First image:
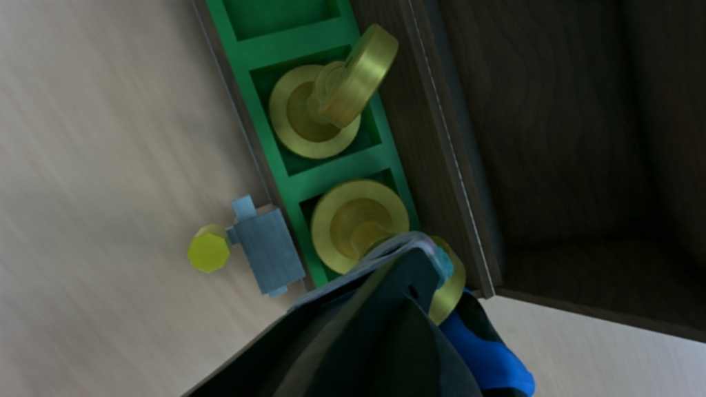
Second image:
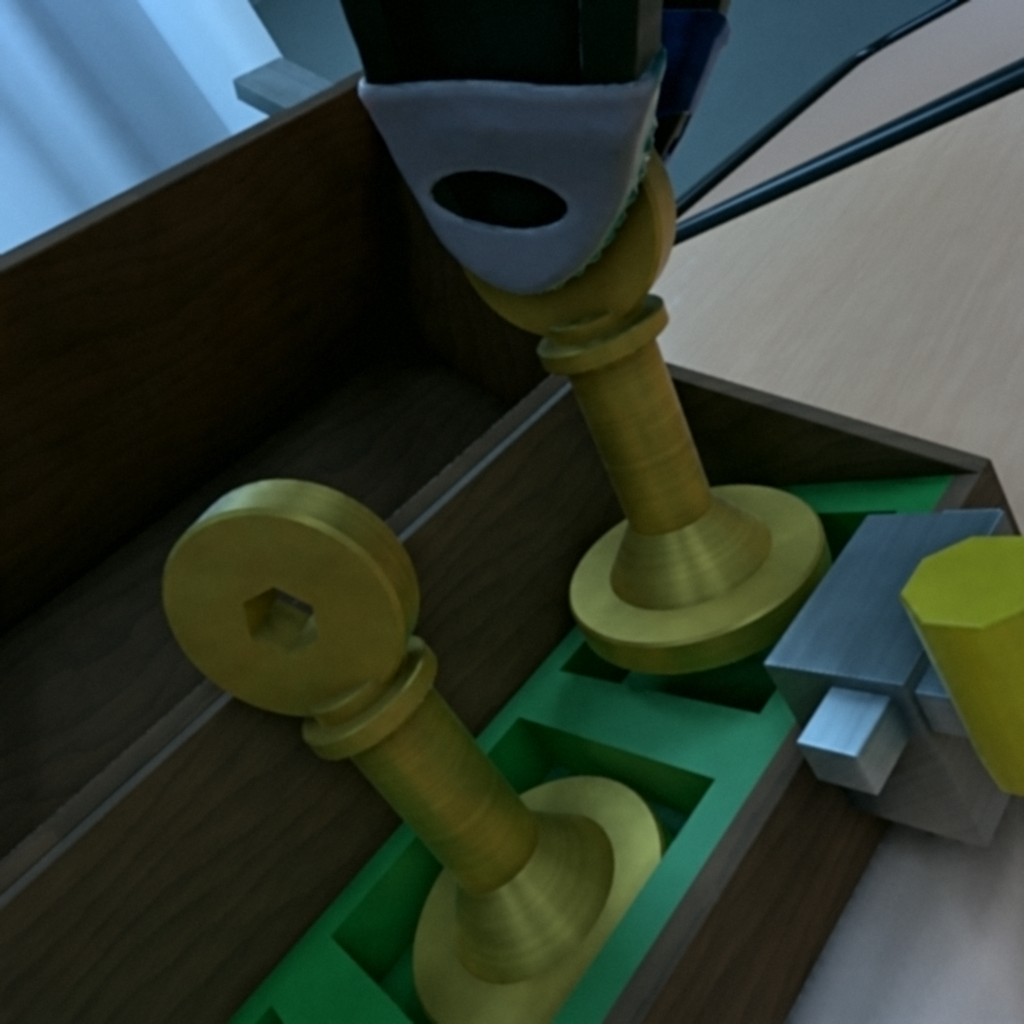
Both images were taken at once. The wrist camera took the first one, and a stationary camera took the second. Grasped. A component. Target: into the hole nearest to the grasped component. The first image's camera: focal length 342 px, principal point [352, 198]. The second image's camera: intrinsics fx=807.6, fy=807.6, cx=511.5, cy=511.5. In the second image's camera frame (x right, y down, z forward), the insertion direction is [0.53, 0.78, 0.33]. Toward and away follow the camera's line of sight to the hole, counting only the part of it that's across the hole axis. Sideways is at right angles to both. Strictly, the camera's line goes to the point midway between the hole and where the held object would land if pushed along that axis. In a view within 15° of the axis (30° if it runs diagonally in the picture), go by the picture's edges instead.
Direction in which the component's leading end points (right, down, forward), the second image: [0.40, 0.81, 0.42]
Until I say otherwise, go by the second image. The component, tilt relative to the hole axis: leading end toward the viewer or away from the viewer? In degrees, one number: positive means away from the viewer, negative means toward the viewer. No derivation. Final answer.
+5
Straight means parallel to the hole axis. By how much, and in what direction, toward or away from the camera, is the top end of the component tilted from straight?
5° toward the camera
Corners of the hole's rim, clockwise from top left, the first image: [297, 202], [390, 166], [419, 255], [333, 296]
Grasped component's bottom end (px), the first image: [358, 226]
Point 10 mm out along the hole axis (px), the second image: [690, 548]
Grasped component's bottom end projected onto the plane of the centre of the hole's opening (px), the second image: [715, 613]
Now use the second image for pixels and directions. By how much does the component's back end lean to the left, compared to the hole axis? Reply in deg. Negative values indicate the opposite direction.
-8
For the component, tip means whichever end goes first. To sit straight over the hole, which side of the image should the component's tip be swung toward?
Right
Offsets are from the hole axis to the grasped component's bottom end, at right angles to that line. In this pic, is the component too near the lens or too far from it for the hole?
Too near
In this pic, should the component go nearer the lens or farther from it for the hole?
Farther
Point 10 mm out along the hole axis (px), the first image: [370, 234]
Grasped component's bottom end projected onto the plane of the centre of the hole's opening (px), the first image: [354, 224]
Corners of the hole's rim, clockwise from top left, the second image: [690, 516], [899, 509], [760, 715], [557, 671]
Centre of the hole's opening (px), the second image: [718, 595]
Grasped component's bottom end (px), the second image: [699, 586]
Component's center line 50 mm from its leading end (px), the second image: [586, 292]
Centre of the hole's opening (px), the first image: [362, 230]
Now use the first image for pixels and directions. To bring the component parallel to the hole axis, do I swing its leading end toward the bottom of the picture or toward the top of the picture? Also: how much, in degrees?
Down, 8 degrees
